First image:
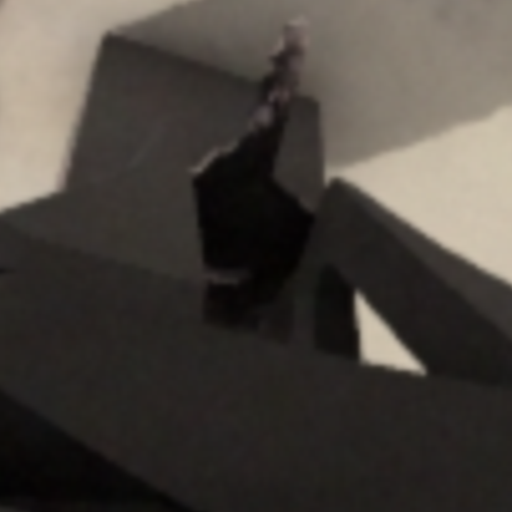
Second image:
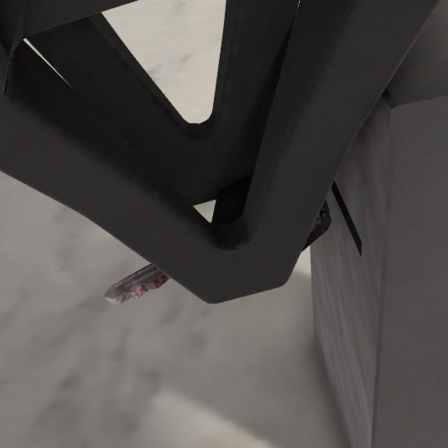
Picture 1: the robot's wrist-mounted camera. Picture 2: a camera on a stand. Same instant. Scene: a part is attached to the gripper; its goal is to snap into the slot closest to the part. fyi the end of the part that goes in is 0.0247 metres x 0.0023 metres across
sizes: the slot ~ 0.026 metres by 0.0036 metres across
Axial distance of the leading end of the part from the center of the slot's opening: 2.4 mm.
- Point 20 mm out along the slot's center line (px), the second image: (225, 220)
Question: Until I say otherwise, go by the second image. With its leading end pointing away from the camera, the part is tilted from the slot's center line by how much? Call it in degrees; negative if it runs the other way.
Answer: -14
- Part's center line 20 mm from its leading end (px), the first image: (247, 182)
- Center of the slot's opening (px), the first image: (185, 302)
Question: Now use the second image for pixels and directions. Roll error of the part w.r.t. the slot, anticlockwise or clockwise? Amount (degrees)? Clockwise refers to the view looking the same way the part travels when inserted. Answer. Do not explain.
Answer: 1° clockwise
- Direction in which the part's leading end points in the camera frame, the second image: [0.84, -0.45, -0.30]
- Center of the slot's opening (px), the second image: (338, 198)
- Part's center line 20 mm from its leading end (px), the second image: (221, 239)
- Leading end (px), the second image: (320, 189)
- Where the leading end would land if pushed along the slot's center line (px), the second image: (334, 186)
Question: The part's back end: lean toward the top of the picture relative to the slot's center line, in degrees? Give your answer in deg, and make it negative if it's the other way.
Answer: -16
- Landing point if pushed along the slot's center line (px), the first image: (201, 309)
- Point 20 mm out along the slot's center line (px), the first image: (228, 211)
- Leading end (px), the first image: (206, 298)
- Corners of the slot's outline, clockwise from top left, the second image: (319, 146), (361, 241), (361, 257), (319, 161)
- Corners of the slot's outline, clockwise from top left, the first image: (105, 271), (264, 316), (264, 332), (102, 286)
